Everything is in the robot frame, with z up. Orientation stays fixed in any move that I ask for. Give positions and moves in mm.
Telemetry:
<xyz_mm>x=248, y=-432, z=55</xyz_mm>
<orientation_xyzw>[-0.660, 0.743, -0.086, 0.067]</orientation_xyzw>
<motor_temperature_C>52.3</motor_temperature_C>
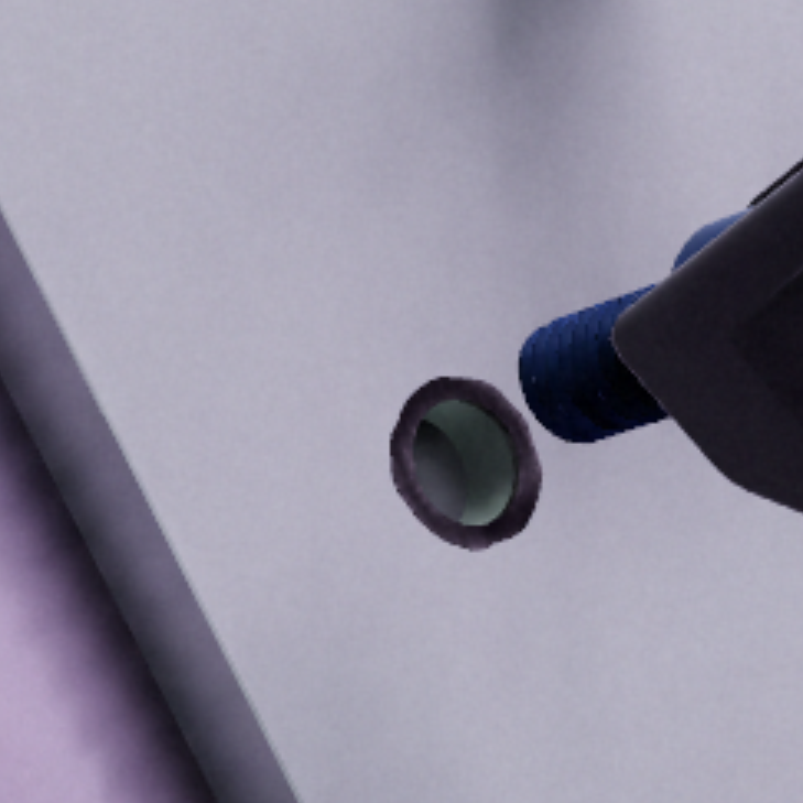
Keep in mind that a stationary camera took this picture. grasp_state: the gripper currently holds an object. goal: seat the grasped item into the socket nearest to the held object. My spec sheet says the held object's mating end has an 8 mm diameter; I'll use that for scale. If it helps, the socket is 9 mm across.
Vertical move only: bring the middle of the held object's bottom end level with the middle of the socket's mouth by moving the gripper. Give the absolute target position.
x=248, y=-432, z=31

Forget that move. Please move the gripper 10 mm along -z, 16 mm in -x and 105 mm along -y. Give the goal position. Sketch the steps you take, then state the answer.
Now at x=248, y=-432, z=55
Move by x=-16, y=-105, z=-10
x: 248 - 16 = 232
y: -432 - 105 = -537
z: 55 - 10 = 45
Final answer: x=232, y=-537, z=45
